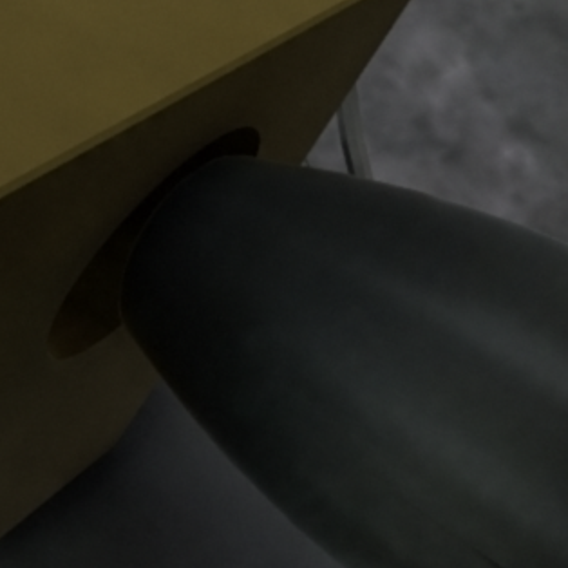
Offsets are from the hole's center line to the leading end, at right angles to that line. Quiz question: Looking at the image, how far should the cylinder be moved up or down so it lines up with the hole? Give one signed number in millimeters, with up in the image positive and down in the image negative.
-2.8 mm

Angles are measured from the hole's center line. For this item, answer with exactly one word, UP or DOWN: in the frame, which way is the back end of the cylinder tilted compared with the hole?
UP

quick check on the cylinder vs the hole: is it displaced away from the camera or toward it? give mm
toward the camera, 3.7 mm

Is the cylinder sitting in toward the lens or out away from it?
in

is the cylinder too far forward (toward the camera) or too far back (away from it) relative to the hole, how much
too far forward, 3.7 mm

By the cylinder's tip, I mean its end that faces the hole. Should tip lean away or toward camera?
toward

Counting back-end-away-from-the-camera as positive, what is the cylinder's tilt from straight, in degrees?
-13 degrees

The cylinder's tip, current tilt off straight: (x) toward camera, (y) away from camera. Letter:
y
